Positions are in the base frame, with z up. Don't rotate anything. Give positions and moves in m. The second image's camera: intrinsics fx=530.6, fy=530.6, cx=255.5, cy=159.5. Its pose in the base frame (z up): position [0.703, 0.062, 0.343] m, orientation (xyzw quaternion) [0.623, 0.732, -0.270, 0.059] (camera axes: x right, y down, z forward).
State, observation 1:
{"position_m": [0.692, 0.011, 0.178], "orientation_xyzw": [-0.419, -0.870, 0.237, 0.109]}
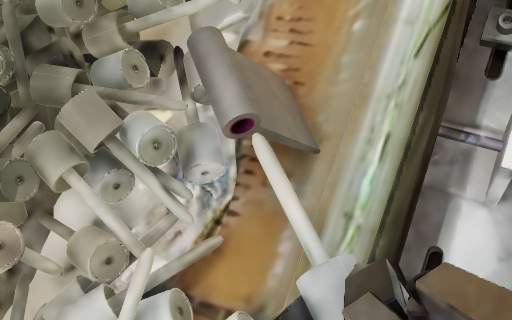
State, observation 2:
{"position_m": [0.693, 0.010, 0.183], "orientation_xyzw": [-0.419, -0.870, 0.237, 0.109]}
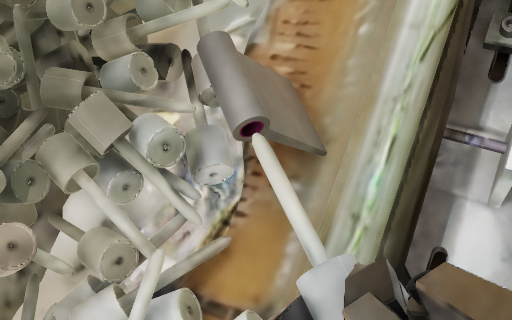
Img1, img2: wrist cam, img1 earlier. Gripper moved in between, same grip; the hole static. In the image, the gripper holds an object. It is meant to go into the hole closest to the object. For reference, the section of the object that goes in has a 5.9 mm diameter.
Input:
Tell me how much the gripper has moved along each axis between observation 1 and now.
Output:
[0.001, -0.001, 0.005]
